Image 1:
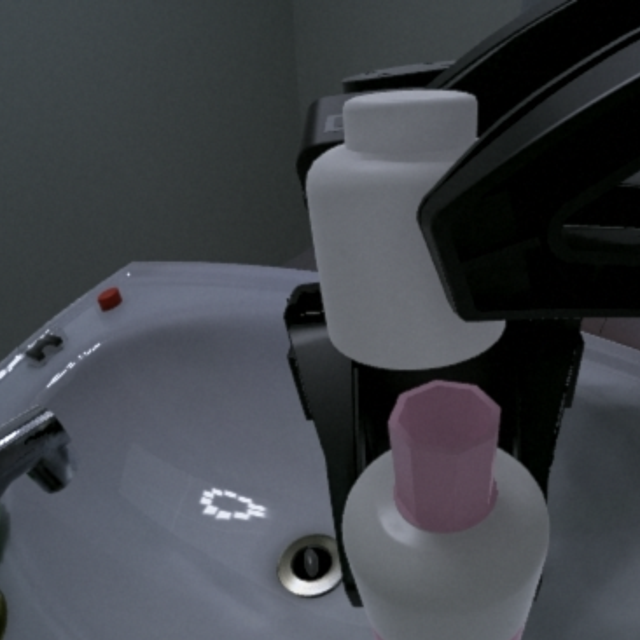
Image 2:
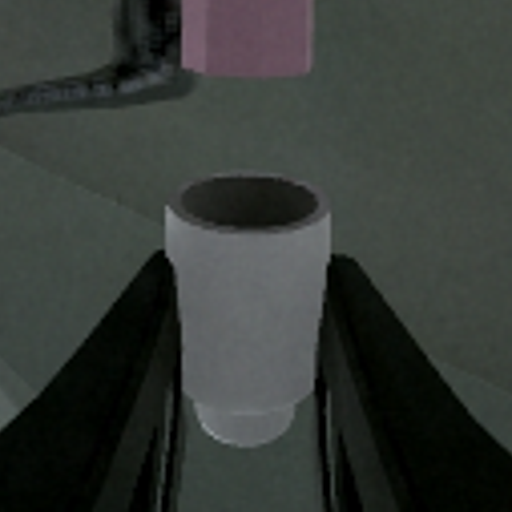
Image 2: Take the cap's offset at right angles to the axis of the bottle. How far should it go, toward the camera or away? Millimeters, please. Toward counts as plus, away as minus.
+5 mm
